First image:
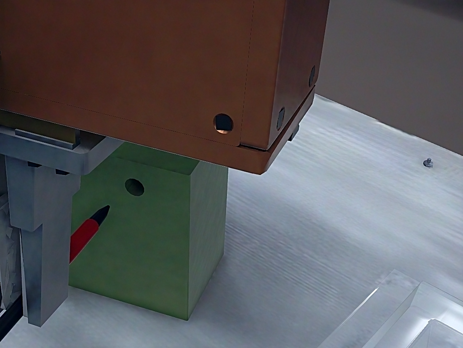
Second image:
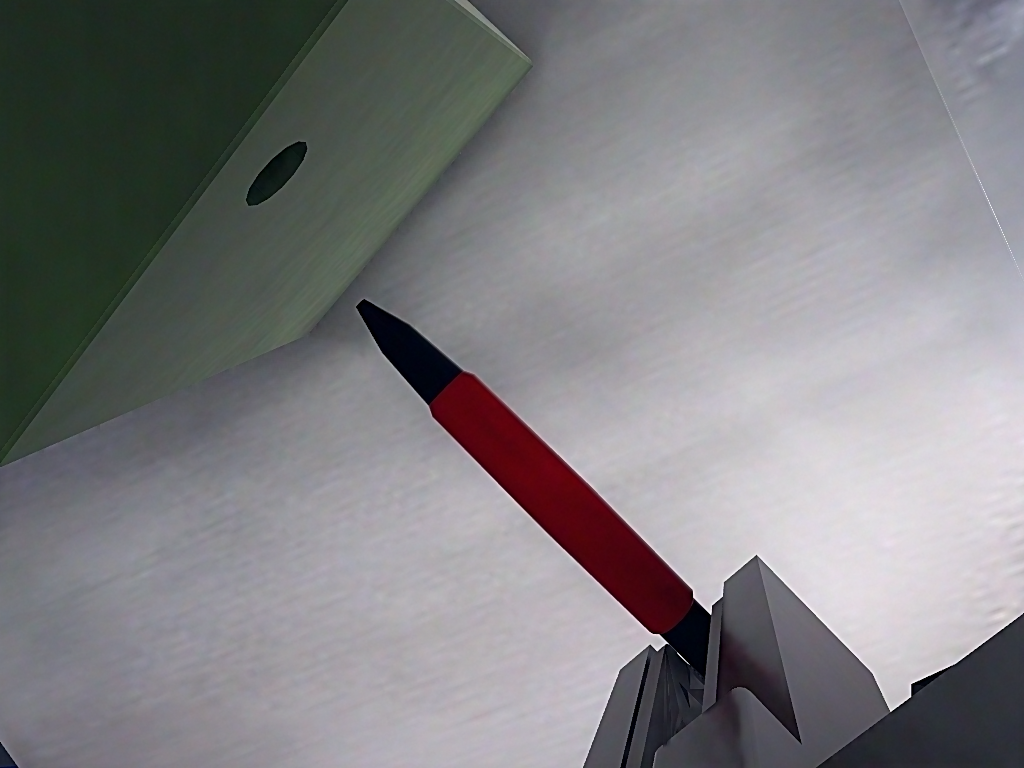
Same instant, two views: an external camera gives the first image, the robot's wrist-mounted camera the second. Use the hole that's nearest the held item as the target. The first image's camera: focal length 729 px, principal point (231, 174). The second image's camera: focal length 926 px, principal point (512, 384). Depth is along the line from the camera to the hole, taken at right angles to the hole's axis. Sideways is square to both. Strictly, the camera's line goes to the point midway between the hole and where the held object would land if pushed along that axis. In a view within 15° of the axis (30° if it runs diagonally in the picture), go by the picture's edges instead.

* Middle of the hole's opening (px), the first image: (134, 187)
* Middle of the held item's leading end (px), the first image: (108, 206)
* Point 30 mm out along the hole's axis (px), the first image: (98, 233)
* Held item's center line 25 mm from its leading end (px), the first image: (74, 245)
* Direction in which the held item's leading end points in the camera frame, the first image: [0.35, -0.51, 0.79]
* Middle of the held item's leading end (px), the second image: (360, 303)
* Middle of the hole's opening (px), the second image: (277, 174)
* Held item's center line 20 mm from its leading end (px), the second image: (503, 445)
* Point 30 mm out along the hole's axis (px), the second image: (502, 383)
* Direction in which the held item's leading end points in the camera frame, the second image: [-0.71, -0.70, 0.00]
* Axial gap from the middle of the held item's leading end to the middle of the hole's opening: 14 mm
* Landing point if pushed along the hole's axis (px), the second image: (254, 204)
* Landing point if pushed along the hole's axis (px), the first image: (125, 185)
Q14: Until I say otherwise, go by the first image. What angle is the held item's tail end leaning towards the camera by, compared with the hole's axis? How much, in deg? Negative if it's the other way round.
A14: 0.8
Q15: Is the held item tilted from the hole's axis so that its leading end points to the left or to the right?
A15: Right
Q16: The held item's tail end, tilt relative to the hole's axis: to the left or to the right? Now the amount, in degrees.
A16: 2.1 deg left
